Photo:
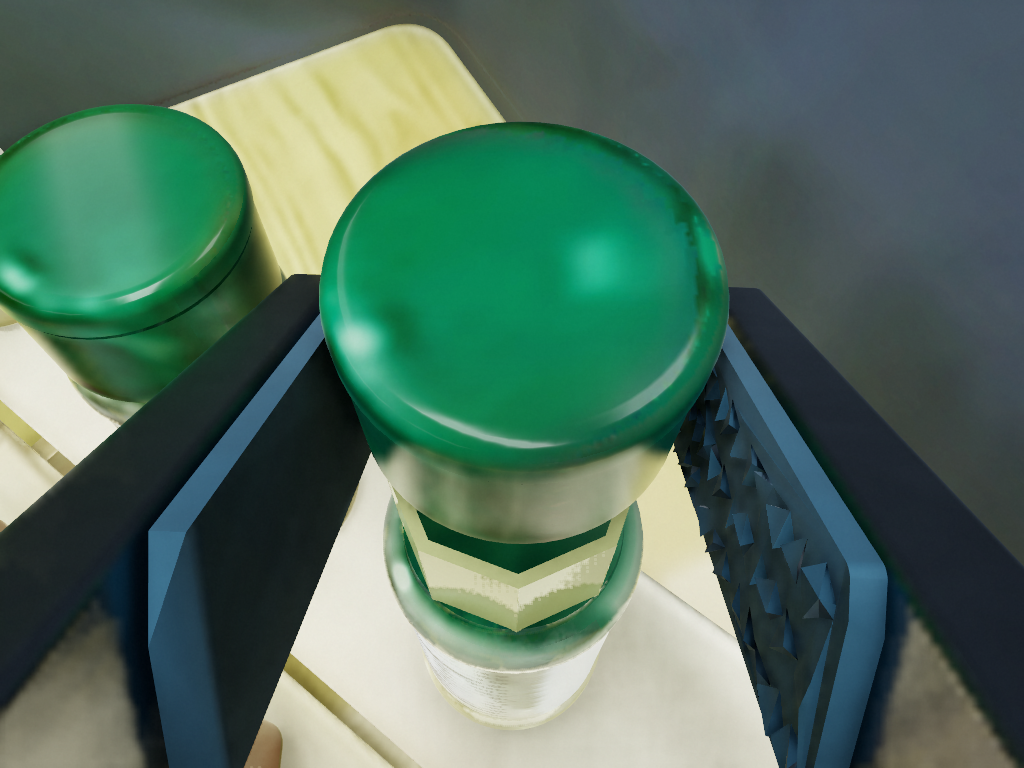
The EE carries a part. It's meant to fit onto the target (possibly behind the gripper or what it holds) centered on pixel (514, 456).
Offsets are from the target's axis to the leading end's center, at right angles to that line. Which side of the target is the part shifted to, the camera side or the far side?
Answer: The far side, 6 mm.
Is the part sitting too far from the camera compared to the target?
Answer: Yes
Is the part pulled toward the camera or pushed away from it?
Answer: pushed
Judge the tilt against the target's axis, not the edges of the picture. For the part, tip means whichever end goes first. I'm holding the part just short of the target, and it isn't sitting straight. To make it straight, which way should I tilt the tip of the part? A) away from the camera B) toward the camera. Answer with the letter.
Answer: B
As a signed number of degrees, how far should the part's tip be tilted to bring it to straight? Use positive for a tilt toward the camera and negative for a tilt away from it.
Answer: +2°
